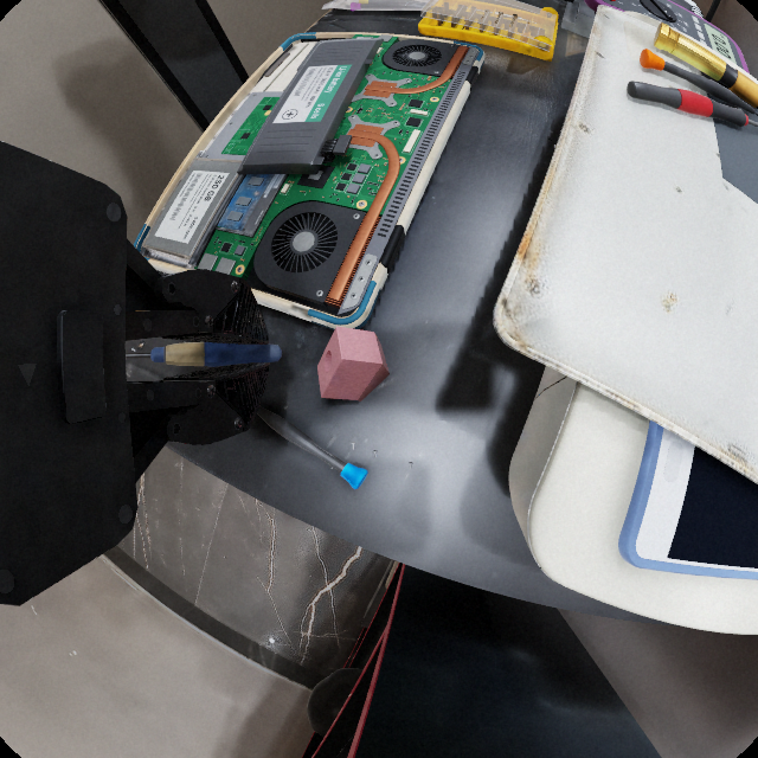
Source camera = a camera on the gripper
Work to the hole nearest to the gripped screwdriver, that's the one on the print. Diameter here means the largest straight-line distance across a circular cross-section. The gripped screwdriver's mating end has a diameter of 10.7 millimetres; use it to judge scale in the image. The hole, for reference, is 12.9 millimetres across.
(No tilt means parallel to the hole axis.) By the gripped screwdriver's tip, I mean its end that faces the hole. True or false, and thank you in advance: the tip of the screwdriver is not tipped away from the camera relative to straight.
False
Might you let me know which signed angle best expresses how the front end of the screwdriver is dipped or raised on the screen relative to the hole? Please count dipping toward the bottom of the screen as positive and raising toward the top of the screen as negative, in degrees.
-6°
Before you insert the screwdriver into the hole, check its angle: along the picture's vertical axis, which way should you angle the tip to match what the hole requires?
Down
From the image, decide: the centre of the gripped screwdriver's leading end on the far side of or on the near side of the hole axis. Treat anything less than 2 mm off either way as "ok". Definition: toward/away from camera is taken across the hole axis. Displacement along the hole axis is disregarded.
far side
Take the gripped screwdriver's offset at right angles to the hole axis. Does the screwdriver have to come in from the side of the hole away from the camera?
Yes
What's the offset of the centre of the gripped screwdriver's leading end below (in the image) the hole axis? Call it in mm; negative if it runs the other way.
-2.0
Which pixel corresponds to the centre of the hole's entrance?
x=327, y=361
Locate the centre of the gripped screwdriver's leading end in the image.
x=281, y=353
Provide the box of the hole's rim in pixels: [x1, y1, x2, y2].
[324, 350, 331, 373]
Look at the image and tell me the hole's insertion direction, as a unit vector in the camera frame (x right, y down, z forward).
[0.89, 0.09, 0.45]
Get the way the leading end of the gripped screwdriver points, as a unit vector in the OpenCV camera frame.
[0.87, -0.03, 0.49]
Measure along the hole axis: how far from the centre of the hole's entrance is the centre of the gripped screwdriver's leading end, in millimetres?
26.0 mm
